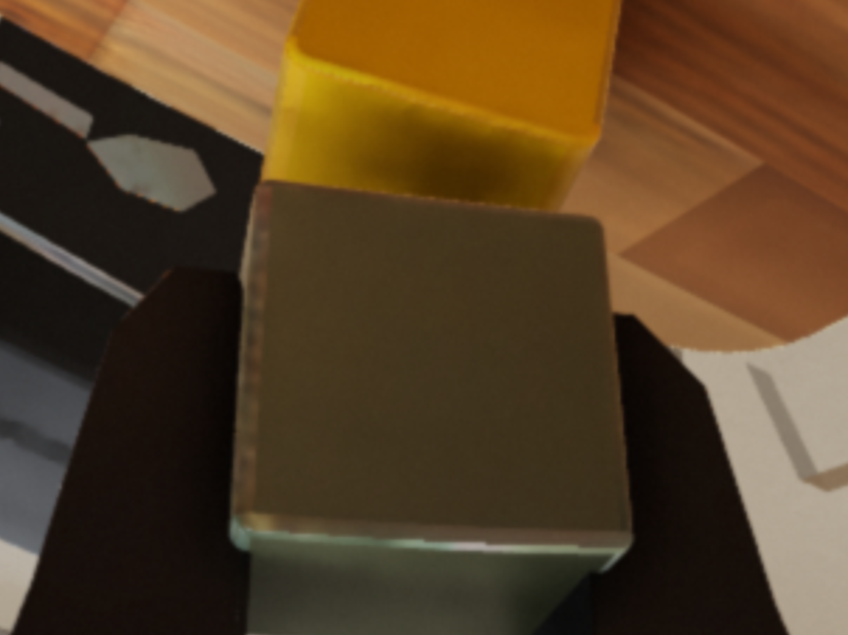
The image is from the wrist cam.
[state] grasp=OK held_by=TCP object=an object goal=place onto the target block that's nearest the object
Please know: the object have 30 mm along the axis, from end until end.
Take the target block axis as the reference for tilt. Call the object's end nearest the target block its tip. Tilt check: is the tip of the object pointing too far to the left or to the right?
left
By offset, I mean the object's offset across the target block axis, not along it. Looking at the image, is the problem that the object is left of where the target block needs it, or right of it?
It's right of it.
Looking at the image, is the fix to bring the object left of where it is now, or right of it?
The fix is to bring it left.
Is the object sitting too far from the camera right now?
No
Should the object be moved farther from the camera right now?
Yes
